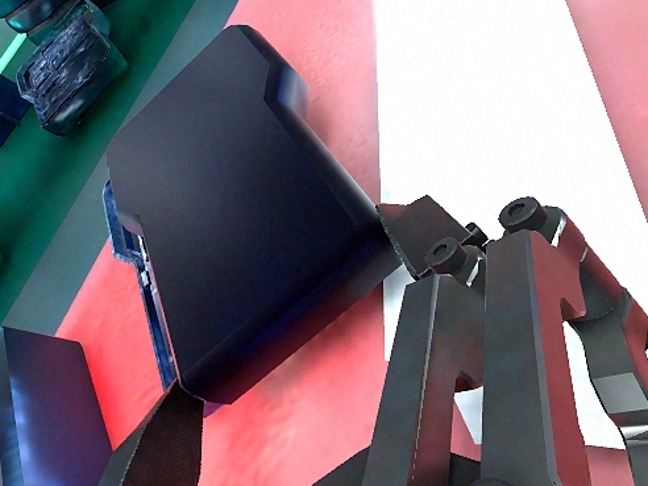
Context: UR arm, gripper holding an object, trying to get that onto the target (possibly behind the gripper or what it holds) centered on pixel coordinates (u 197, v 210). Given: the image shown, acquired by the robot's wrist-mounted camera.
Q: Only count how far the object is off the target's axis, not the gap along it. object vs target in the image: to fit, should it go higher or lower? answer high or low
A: low

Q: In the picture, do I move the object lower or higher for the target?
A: Move it lower in the picture.

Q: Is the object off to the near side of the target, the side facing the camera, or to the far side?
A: near

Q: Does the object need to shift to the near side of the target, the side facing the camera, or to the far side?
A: far
